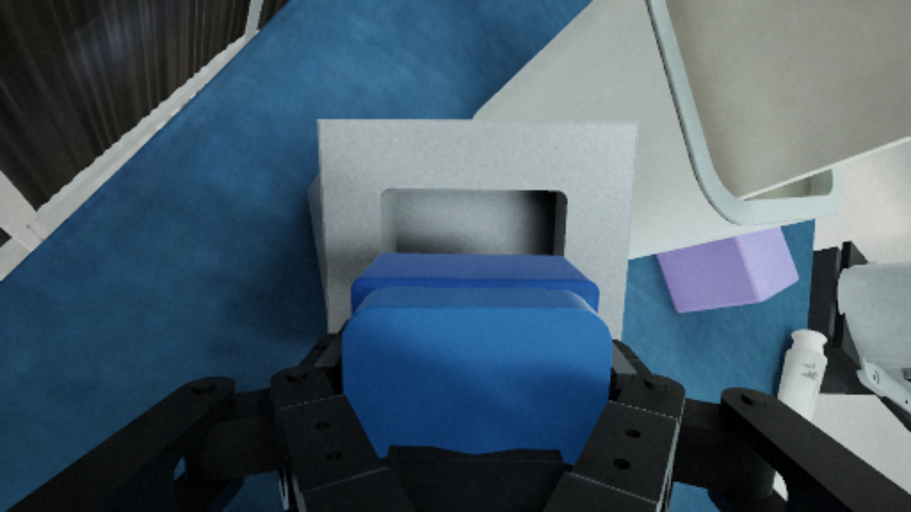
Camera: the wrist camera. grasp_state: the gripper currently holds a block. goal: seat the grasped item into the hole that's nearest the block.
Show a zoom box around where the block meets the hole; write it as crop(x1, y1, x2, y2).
crop(280, 20, 690, 430)
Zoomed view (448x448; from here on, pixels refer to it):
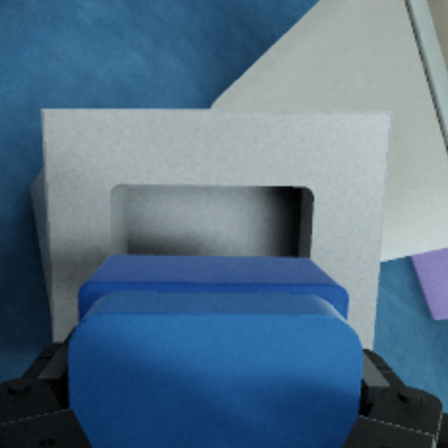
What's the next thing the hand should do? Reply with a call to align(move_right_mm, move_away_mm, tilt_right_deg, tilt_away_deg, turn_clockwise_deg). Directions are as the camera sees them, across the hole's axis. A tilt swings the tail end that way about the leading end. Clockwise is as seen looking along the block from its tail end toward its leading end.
align(-2.6, -18.6, -3, 2, 0)
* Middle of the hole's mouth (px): (209, 284)
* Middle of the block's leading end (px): (208, 356)
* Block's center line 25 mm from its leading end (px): (209, 390)
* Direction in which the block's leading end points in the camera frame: [0.01, -0.19, 0.98]
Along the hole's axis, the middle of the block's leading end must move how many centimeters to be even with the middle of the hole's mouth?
Can't tell exactly from this far: about 1.00 to 2.90 cm. A closer look would settle it.
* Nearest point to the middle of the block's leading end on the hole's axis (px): (206, 299)
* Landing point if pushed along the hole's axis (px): (210, 335)
